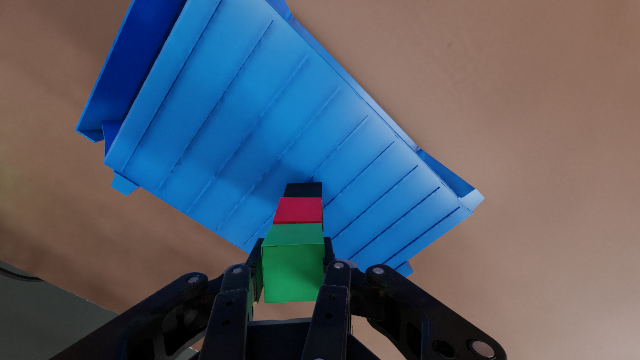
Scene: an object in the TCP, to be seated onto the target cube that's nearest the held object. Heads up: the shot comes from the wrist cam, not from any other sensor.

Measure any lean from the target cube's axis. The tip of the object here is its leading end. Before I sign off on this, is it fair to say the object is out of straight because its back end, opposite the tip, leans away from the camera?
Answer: No
